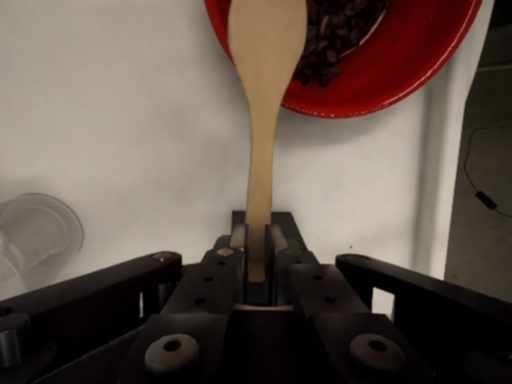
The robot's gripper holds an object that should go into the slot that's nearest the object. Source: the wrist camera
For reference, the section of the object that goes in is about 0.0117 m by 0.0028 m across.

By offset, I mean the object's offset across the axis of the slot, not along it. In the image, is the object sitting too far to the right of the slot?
No

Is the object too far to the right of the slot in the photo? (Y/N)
N

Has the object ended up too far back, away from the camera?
Yes

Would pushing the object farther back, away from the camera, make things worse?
Yes

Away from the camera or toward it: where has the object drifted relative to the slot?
Away from it
